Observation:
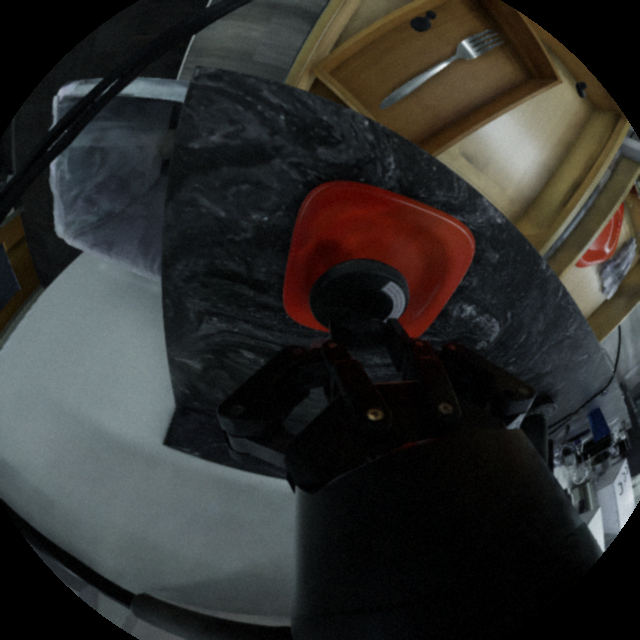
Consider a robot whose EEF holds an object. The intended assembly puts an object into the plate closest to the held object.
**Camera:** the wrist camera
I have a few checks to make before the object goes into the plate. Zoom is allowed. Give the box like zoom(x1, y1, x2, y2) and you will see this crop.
zoom(130, 90, 510, 470)
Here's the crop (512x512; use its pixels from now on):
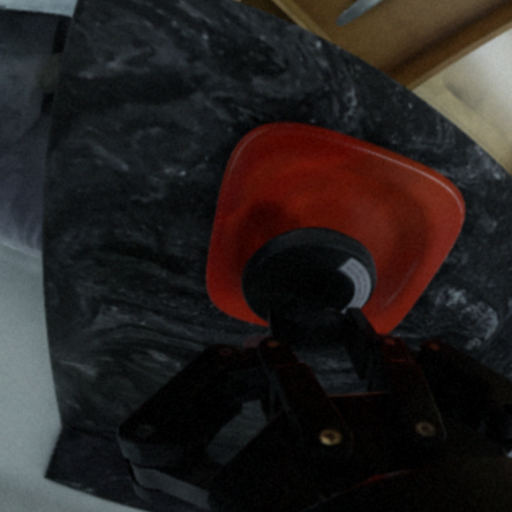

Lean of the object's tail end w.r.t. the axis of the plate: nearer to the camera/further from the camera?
Further

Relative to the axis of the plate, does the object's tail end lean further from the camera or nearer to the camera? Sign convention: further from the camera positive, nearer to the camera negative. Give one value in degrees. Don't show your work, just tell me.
8

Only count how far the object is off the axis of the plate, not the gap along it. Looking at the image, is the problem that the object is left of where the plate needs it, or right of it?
It's left of it.

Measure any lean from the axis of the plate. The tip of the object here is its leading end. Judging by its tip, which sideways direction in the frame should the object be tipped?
Right
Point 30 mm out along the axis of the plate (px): (336, 291)
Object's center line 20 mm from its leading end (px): (311, 300)

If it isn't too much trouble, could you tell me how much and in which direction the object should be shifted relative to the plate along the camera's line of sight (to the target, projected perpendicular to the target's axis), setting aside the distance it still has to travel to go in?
7.4 mm away from the camera

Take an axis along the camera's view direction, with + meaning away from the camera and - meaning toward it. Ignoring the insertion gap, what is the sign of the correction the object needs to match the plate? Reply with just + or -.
+
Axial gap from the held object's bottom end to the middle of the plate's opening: 20.1 mm
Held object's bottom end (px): (307, 272)
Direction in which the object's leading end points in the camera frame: [-0.01, -0.79, 0.61]
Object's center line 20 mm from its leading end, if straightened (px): (309, 296)
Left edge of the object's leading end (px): (250, 281)
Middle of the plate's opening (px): (331, 259)
